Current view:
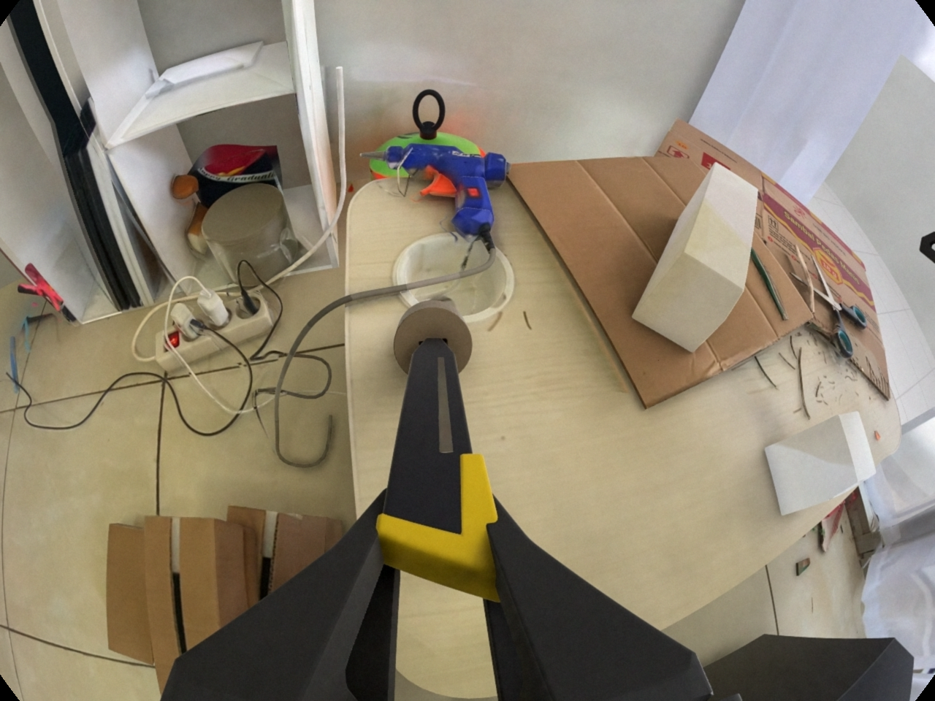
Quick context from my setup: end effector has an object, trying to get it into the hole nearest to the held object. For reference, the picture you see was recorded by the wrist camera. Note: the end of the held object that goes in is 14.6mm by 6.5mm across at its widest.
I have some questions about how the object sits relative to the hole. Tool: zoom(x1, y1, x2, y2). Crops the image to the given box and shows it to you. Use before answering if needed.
zoom(380, 290, 480, 390)
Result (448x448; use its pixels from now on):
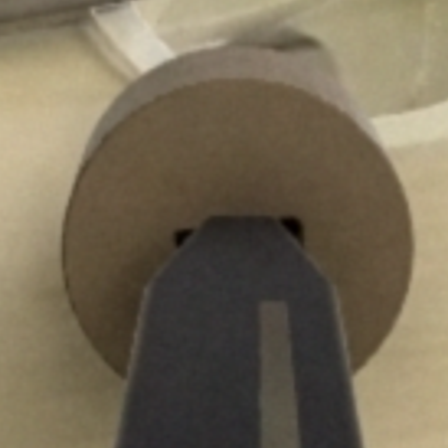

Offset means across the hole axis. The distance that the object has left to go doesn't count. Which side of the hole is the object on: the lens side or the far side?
the lens side

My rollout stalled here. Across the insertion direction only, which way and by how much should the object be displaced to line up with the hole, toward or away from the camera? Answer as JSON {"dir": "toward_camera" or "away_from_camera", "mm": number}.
{"dir": "away_from_camera", "mm": 4}

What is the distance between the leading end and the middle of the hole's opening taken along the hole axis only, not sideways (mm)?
1

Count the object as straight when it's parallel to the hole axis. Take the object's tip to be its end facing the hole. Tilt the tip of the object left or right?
Left

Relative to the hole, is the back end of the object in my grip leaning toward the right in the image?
No

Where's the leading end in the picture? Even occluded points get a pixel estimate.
(241, 226)

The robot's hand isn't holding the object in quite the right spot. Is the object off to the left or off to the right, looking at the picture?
It's off to the right.

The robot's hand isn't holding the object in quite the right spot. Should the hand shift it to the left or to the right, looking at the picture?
It should shift it to the left.

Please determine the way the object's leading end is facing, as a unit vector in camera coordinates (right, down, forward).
[-0.08, -0.37, 0.92]

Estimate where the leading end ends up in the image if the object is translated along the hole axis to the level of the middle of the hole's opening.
(241, 222)

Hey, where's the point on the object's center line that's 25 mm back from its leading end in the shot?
(240, 316)

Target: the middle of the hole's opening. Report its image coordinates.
(238, 254)

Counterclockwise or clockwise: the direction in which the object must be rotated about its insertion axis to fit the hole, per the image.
counterclockwise

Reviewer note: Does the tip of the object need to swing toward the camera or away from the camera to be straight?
The tip needs to swing 5.7° away from the camera.

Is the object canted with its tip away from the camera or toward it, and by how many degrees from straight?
Tip toward the camera, 5.7°
